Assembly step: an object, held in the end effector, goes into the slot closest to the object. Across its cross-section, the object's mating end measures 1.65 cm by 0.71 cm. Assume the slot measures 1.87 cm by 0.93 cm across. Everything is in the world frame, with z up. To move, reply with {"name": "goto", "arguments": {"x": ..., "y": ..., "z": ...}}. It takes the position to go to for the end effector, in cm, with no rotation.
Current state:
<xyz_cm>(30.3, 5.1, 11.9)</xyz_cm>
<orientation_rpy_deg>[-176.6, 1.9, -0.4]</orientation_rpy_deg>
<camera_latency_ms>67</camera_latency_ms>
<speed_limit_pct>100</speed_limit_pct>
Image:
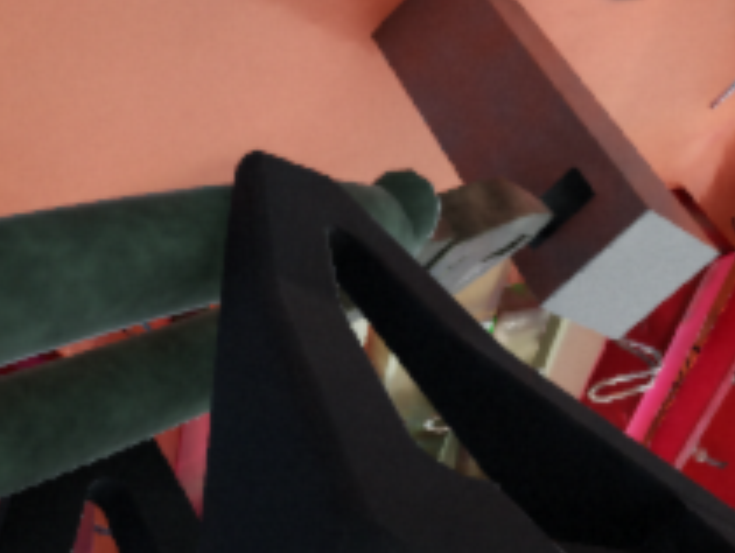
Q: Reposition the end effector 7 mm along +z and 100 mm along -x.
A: {"name": "goto", "arguments": {"x": 20.3, "y": 5.1, "z": 12.6}}

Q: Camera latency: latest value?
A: 67 ms
